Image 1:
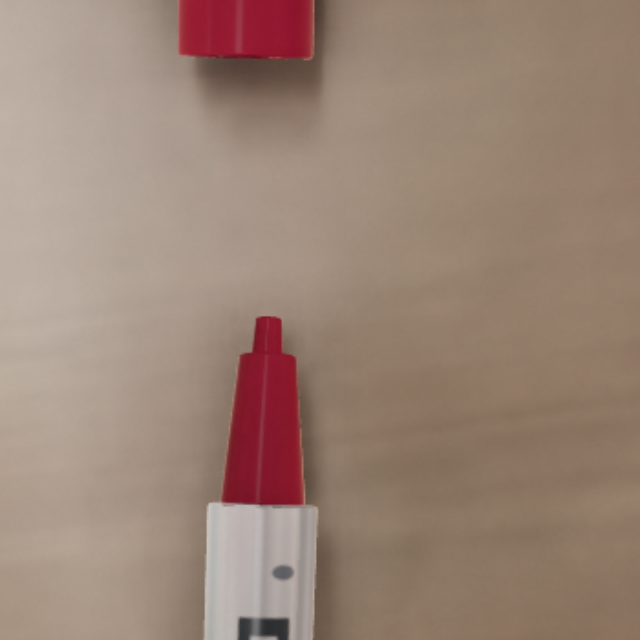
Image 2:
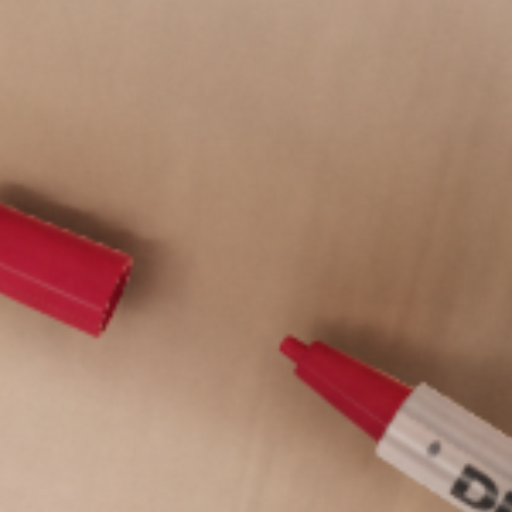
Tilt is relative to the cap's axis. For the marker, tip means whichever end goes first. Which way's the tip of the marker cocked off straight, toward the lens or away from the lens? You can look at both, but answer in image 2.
Away
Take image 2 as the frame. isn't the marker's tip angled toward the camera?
no
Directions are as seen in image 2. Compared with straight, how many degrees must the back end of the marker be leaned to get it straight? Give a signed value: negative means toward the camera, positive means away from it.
+17°
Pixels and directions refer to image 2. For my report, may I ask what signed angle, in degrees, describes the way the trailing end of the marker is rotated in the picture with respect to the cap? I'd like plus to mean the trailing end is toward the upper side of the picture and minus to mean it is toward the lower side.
-12°
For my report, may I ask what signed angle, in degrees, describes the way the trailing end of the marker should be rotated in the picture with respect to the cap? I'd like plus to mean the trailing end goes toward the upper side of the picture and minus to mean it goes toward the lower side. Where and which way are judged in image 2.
+12°
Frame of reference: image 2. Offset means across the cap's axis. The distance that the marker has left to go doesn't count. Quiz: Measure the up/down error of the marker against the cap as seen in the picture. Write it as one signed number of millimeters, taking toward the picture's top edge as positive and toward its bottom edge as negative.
+4 mm
